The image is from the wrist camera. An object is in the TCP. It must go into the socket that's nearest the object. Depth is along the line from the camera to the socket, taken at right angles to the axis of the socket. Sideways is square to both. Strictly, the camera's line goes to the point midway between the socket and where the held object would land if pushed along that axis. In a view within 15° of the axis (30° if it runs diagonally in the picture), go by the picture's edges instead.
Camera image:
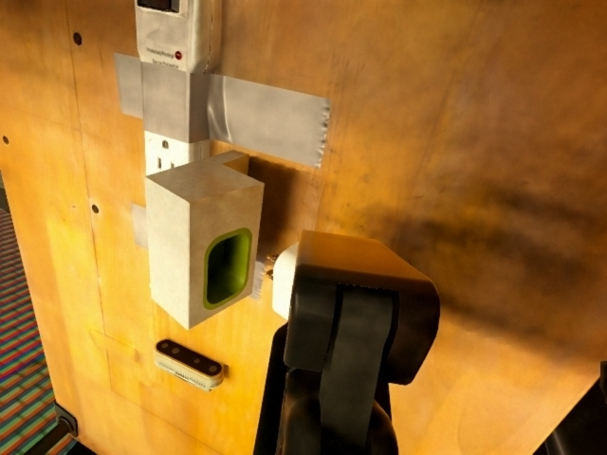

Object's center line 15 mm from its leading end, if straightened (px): (288,275)
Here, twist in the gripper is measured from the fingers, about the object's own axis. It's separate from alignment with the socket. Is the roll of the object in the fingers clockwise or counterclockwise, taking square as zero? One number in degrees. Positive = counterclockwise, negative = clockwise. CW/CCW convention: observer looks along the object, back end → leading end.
9
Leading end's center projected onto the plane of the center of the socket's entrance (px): (235,242)
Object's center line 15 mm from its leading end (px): (288,275)
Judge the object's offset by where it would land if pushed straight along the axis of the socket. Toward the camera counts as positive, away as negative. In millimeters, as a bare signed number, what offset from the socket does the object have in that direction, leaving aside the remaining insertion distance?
9.8
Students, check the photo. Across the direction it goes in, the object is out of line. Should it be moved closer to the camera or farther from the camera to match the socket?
Farther
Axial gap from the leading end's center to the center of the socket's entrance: 28.5 mm
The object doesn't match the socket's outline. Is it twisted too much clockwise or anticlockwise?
anticlockwise
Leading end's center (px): (268,263)
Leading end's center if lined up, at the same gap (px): (260,291)
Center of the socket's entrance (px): (228,269)
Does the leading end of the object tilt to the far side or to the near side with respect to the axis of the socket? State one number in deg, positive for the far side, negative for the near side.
0
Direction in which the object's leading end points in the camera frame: [-0.77, -0.39, 0.50]
